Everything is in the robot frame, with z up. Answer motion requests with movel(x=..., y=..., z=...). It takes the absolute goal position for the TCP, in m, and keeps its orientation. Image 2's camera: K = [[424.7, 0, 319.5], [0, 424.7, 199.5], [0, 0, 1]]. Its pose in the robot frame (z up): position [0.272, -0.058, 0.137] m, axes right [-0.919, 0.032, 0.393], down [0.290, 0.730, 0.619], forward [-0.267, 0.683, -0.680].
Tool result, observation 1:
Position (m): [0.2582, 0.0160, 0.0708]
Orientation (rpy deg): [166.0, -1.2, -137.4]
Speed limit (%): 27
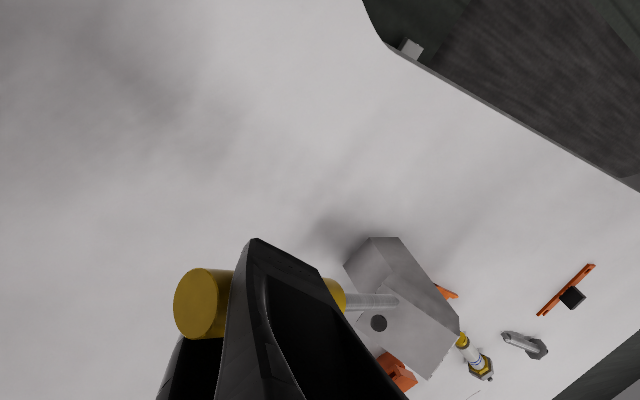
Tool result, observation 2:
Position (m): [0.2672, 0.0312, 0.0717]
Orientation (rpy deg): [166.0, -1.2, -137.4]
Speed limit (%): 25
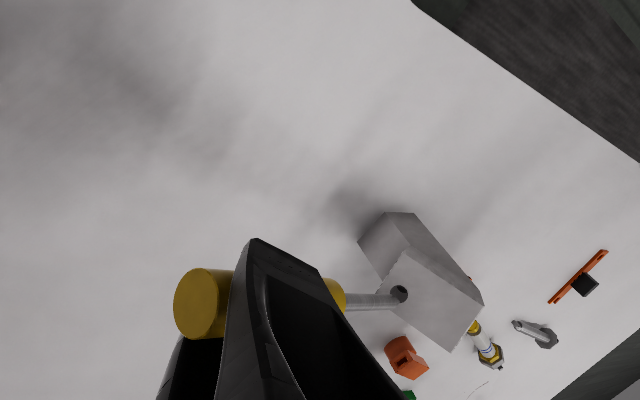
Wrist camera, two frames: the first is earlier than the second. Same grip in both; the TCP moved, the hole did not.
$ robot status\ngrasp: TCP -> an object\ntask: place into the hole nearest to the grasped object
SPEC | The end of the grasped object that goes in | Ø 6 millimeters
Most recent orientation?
[166.0, -1.2, -137.4]

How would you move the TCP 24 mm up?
movel(x=0.2672, y=0.0312, z=0.0957)

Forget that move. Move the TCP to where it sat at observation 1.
movel(x=0.2582, y=0.0160, z=0.0708)

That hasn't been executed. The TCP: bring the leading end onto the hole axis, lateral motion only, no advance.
movel(x=0.2666, y=0.0299, z=0.0705)
